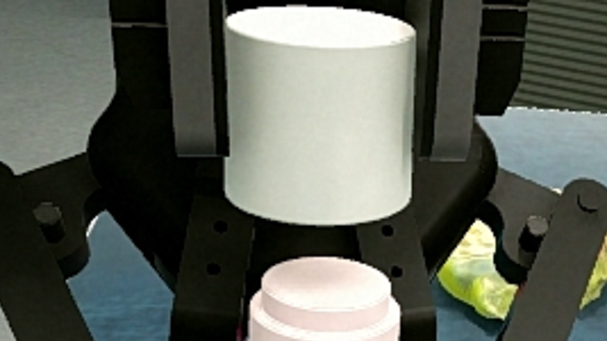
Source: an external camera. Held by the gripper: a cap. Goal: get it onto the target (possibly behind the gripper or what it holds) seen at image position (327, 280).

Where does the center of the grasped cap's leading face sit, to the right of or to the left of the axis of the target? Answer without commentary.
left

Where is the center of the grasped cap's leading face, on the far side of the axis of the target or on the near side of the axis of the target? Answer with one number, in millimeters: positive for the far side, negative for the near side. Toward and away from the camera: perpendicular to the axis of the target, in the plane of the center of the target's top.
1

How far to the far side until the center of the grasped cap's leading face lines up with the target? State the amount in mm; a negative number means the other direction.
-1

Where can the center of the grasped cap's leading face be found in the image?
(319, 193)

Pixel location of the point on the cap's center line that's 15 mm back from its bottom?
(320, 89)

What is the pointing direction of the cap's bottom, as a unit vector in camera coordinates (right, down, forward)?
[-0.08, 0.90, 0.44]

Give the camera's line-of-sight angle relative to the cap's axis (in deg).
70

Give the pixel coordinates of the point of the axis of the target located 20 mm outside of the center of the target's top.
(332, 150)

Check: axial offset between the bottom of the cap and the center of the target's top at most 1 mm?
no

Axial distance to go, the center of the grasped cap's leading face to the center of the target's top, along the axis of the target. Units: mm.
13 mm

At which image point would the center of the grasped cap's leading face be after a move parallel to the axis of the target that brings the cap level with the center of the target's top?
(315, 277)

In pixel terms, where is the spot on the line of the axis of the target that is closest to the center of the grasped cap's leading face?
(330, 196)
